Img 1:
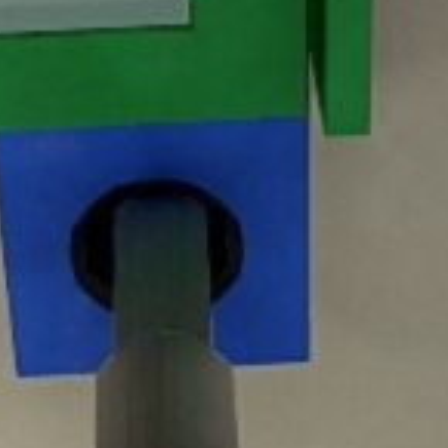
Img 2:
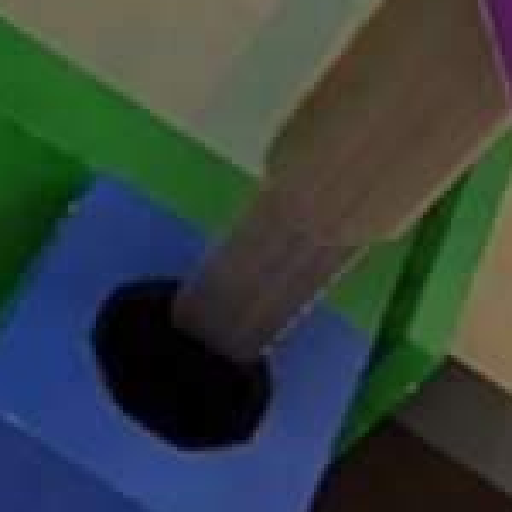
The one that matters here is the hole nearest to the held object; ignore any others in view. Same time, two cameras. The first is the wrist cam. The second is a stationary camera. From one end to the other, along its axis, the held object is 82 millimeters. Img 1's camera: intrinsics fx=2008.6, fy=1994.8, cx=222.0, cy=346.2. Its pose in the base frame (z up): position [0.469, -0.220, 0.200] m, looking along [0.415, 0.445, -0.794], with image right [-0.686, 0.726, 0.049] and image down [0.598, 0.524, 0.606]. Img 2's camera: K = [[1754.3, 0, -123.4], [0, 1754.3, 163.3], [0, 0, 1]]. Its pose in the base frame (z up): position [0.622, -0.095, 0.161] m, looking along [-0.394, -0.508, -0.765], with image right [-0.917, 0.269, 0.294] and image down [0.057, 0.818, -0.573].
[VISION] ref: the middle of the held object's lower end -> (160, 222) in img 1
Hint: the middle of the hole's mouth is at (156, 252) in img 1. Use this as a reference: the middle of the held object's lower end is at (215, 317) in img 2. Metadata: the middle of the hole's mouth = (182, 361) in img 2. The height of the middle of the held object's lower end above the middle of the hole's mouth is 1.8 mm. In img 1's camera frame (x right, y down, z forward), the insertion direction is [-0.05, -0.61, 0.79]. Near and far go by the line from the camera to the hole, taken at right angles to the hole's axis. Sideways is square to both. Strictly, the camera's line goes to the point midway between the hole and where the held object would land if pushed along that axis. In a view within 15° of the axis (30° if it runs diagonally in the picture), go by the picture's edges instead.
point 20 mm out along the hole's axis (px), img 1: (162, 387)
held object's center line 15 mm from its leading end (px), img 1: (163, 333)
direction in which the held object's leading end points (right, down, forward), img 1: [-0.04, -0.66, 0.75]
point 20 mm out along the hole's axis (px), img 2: (299, 227)
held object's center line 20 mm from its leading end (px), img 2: (327, 191)
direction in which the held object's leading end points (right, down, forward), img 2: [-0.25, 0.53, 0.81]
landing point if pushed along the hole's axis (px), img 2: (206, 328)
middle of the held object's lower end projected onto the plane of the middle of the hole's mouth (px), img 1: (160, 211)
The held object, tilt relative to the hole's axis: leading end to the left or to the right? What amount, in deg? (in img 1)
1 deg right
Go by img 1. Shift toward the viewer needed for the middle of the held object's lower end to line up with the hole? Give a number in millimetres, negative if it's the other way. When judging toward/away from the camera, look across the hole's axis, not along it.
-4.4
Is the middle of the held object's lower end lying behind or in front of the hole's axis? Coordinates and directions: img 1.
in front
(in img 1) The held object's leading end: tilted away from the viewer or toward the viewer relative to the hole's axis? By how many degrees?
4 deg toward
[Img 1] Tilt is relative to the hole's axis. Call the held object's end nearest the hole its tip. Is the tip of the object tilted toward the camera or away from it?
toward
